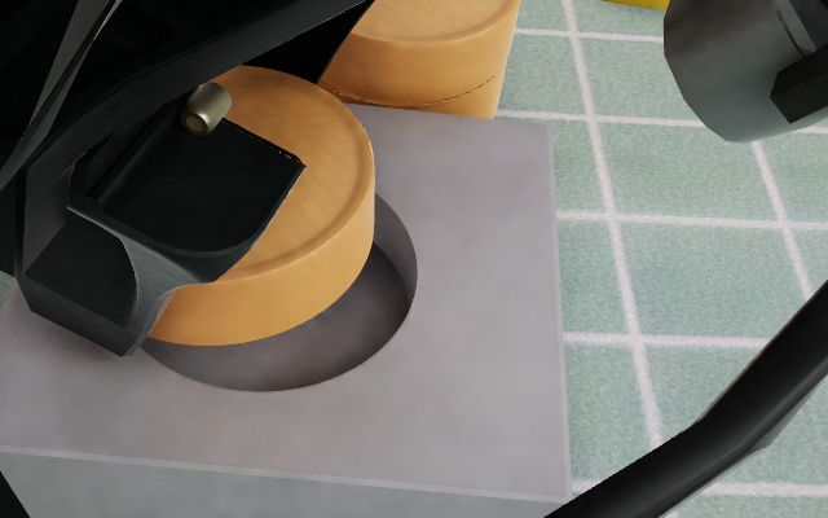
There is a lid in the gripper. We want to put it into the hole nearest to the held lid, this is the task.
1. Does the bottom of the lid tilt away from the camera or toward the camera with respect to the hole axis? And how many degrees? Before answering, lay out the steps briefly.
If it were straight, the lid would be seen about 42° from end-on
It's seen about 44° from end-on
Its upper end leans 44 - 42 = 2° away from the camera, so its bottom points toward the camera
=> 2 deg toward

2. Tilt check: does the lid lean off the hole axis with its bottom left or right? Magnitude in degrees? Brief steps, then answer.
Bottom at [223, 226]
10 mm back along its center line: [218, 191]
If it were straight, that would be at [221, 191]
The difference has a component of 3.0 px left
At about 5.15 px/mm, that's 3.0 / 5.15 = 0.6 mm
Its upper end leans asin(0.6 / 10) = 3° that way, so its bottom points right
=> 3 deg right

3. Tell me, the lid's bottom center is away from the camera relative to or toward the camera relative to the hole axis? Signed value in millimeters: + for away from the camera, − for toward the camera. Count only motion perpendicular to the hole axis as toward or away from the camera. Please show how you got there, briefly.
Bottom at [223, 226], hole at [266, 263]
Gap along the axis ≈ 5.1 mm
Pushed straight in, it lands at [224, 242]
Its miss has a component of 22.6 px away from the camera
Scale that way ≈ 3.65 px/mm
Offset = 22.6 / 3.65 = 6.2 mm
=> 6.2

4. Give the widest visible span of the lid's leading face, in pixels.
306

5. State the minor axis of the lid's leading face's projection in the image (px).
217

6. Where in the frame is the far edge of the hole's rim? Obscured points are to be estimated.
[259, 157]

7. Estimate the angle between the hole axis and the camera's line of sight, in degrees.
40
